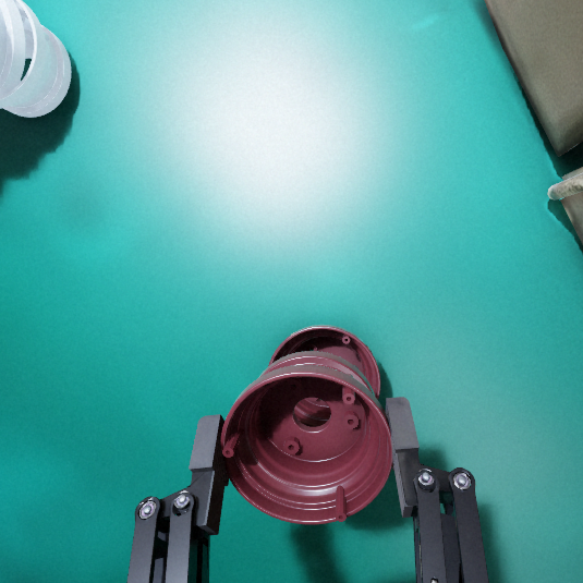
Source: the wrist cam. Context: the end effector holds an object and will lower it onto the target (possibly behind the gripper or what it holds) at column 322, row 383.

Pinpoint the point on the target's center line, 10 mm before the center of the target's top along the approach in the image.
(320,389)

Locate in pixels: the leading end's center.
(312,410)

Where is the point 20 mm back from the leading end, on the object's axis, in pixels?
(308,439)

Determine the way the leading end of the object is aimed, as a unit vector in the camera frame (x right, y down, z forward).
[0.04, -0.23, 0.97]

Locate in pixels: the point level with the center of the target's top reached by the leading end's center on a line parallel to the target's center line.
(321,382)

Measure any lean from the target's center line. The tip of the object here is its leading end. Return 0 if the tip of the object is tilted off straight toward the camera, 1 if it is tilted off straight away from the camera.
0

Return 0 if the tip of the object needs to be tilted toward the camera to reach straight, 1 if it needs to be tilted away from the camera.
1

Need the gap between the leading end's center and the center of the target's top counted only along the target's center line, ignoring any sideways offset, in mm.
37
